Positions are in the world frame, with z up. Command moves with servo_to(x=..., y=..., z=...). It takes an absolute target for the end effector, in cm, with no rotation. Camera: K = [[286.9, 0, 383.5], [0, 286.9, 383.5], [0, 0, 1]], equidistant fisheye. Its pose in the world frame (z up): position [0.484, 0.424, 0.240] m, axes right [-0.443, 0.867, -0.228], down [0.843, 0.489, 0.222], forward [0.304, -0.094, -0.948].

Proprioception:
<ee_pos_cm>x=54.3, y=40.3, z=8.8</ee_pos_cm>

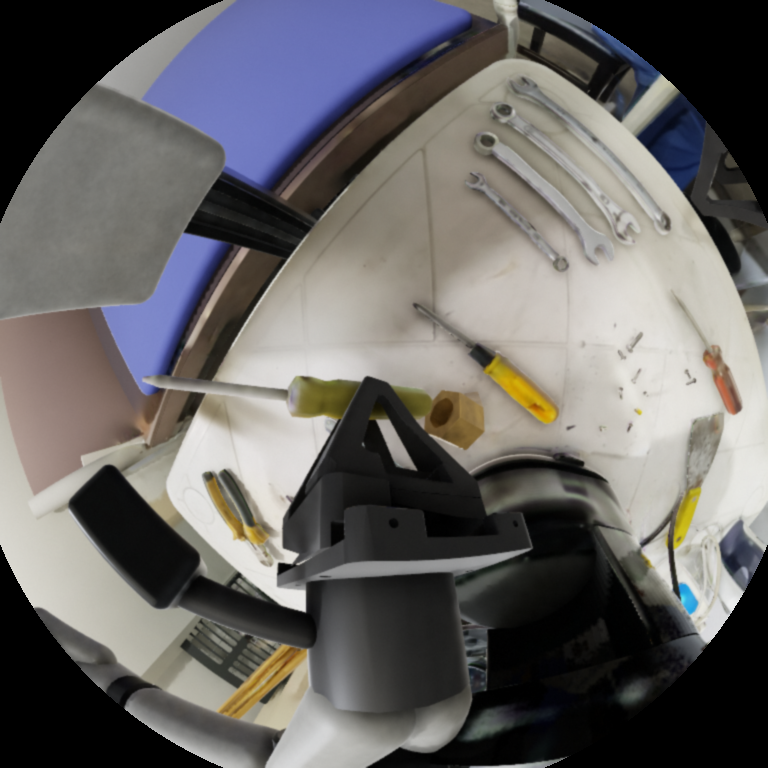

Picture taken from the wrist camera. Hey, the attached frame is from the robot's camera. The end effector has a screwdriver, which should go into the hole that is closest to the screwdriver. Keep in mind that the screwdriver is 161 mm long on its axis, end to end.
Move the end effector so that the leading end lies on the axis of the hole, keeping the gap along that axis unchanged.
servo_to(x=54.3, y=40.3, z=8.8)
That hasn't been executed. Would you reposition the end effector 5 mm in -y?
servo_to(x=54.3, y=39.8, z=8.8)
